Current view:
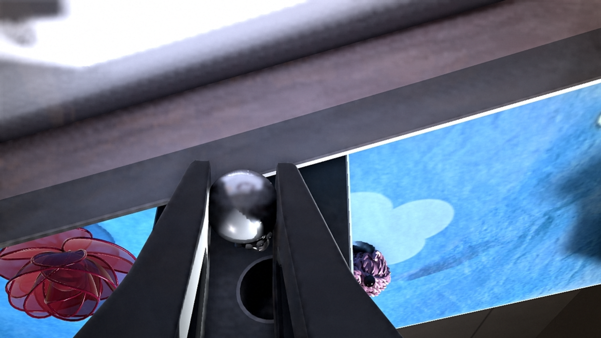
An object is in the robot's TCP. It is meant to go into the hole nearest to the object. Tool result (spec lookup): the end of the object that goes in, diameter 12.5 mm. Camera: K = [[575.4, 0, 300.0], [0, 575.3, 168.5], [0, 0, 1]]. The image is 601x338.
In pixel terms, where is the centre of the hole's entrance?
[272, 287]
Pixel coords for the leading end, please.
[260, 250]
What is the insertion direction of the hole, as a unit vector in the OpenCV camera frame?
[0.12, 0.60, 0.79]
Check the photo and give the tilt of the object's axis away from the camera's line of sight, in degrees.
32
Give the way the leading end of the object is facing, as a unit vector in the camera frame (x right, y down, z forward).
[0.14, 0.60, 0.78]
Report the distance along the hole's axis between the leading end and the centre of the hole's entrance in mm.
12 mm
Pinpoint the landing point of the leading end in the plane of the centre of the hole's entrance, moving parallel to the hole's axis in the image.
[269, 276]
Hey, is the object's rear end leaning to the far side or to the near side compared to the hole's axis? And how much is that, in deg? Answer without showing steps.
1° to the far side
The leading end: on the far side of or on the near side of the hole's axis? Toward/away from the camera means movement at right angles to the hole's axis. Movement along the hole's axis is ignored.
Far side
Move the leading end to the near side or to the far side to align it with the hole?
Near side
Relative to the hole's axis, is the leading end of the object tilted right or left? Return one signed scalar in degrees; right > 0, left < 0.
1
